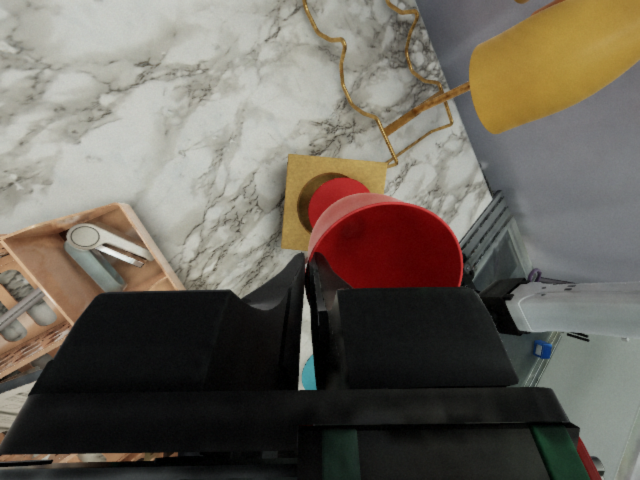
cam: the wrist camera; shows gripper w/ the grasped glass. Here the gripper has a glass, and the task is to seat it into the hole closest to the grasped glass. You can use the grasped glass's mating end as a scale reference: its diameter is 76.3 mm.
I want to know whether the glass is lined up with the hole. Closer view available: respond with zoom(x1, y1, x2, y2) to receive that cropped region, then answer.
zoom(240, 100, 440, 300)
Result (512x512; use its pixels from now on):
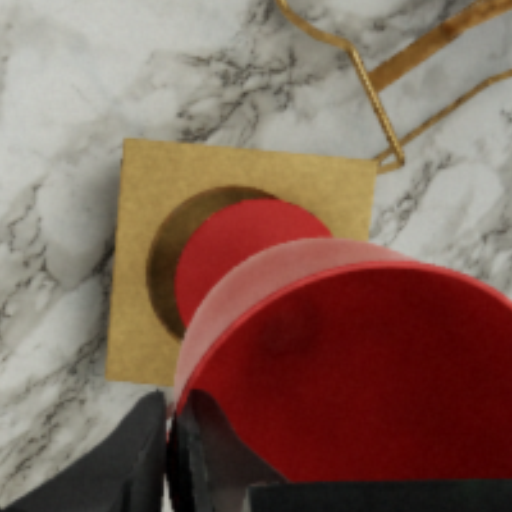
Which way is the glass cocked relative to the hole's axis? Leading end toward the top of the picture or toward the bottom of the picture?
up
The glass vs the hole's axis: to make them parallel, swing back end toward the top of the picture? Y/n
yes
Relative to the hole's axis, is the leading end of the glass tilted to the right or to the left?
left
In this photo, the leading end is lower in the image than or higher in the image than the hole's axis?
lower
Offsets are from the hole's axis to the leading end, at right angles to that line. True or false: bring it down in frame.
False
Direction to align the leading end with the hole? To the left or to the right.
left
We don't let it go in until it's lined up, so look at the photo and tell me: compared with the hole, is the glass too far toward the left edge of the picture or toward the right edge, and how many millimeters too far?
Toward the right edge, 12.1 mm
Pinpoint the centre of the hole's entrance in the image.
[233, 275]
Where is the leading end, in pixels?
[260, 286]
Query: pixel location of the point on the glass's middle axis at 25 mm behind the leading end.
[268, 299]
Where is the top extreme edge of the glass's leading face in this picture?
[264, 198]
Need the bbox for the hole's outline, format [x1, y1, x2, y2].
[145, 185, 320, 361]
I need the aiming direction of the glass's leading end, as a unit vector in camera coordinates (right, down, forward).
[-0.06, -0.33, 0.94]
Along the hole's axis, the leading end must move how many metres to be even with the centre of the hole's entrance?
Can't tell exactly when looking along the axis: roughly 0.0000 to 0.0180 m. A look from the side would help.
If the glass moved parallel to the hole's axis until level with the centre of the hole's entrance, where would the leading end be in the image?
[259, 286]
